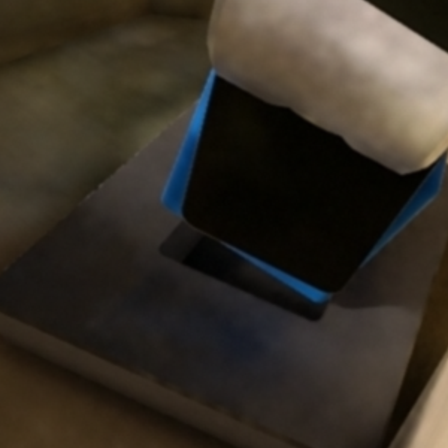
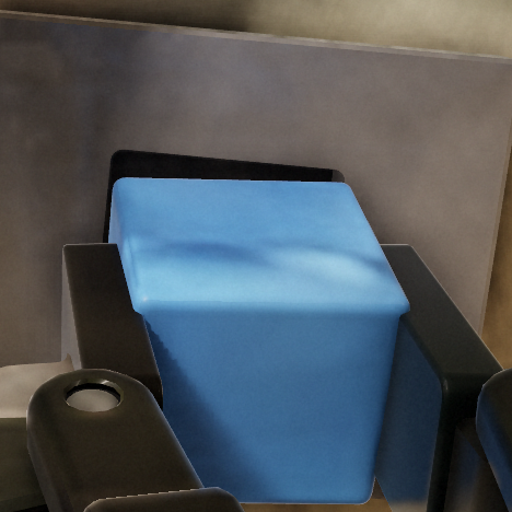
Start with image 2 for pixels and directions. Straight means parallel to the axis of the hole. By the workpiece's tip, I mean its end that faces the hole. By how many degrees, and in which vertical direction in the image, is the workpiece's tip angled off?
19° up
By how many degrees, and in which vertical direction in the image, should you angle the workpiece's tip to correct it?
19° down
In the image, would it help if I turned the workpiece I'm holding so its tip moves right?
Yes
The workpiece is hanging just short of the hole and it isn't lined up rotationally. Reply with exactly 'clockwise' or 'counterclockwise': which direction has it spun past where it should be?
counterclockwise
